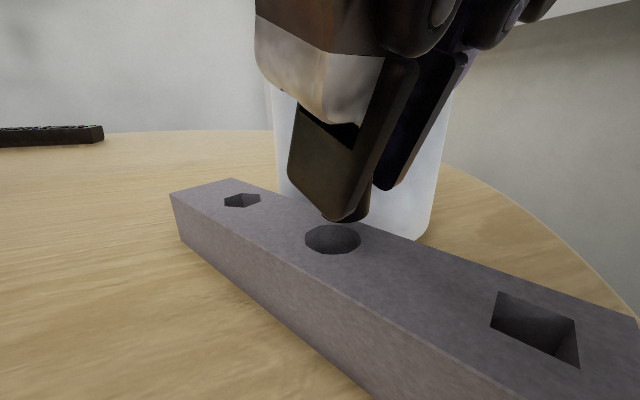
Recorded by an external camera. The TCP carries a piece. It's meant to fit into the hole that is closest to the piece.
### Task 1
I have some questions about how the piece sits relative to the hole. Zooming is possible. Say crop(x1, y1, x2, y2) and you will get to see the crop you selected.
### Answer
crop(260, 170, 410, 320)
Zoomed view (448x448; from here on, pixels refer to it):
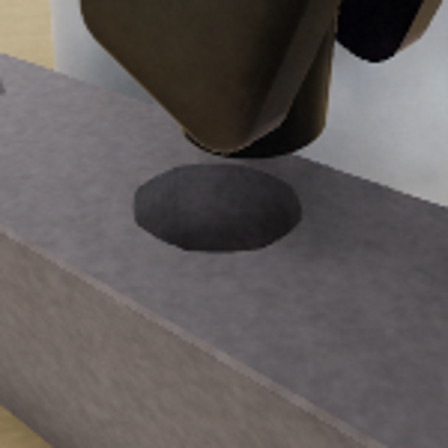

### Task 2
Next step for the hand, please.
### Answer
Swing the piece's back end 3.8° right and 5.8° away from the camera, pivoting on its leading end. Shift the piece 4 mm left and 3 mm toward the camera. Then push it straight in.
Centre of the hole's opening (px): [216, 203]
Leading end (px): [252, 120]
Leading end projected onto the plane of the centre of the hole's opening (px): [249, 192]
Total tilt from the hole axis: 6.9°
